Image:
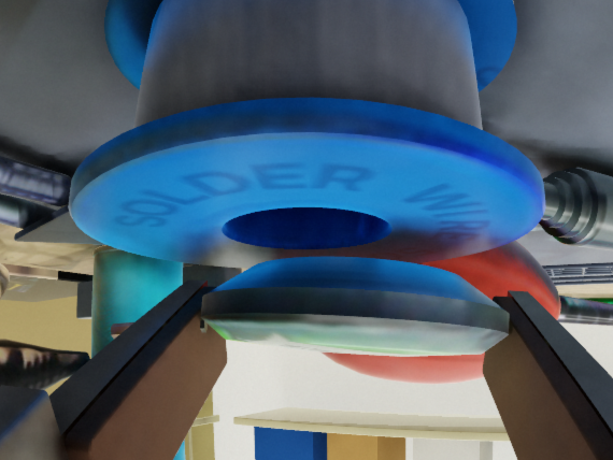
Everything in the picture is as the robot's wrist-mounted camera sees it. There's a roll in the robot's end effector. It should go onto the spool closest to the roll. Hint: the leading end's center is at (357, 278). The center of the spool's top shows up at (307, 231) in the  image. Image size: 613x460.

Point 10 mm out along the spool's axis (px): (307, 312)
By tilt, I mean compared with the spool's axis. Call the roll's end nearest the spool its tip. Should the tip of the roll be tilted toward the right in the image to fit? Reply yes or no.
no
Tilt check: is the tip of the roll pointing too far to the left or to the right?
right
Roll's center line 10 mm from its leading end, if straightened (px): (358, 340)
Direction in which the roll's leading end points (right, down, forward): [0.06, -1.00, 0.04]
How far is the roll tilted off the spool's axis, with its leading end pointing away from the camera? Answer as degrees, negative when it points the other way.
+0.4
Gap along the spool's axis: 3.0 mm
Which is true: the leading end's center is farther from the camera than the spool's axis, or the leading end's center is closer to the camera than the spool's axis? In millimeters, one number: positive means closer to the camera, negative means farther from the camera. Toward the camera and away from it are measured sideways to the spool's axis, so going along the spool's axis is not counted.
-19.0
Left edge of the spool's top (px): (95, 242)
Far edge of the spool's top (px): (316, 270)
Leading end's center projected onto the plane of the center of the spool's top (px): (357, 260)
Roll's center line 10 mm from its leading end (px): (353, 340)
